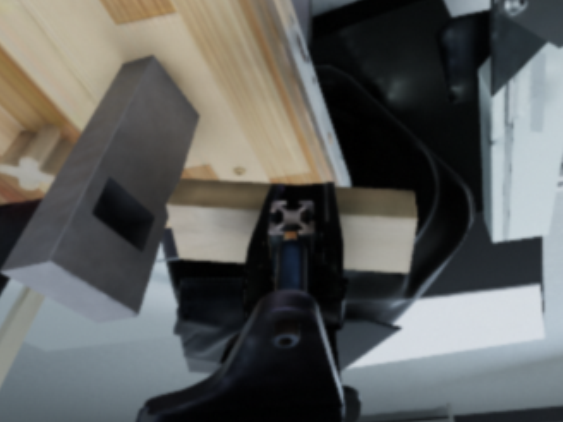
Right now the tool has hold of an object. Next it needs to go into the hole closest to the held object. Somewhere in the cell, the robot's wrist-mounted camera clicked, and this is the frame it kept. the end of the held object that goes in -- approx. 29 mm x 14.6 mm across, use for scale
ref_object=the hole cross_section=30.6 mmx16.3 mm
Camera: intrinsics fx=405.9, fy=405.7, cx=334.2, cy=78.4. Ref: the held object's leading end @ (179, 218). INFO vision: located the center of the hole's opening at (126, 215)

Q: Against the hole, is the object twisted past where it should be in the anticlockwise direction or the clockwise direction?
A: clockwise
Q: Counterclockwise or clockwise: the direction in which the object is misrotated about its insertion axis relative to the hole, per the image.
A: clockwise
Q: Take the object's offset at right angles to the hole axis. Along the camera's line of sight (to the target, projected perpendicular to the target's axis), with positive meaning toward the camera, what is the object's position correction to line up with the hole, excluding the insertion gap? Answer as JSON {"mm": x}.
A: {"mm": 2.2}
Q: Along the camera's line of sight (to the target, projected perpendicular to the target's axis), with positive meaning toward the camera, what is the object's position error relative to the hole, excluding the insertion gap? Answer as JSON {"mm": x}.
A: {"mm": -2.2}
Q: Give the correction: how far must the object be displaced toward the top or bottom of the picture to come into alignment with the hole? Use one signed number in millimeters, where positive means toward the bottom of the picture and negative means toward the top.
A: -5.5 mm
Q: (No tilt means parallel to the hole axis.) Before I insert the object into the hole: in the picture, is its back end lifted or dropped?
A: Dropped
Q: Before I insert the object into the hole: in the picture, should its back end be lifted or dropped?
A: Lifted
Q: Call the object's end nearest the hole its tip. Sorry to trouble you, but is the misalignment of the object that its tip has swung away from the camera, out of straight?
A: No
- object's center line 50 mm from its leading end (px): (307, 228)
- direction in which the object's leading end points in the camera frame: [-1.00, -0.05, 0.07]
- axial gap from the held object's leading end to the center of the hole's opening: 21.3 mm
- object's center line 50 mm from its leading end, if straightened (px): (300, 192)
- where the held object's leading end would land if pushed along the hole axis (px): (131, 228)
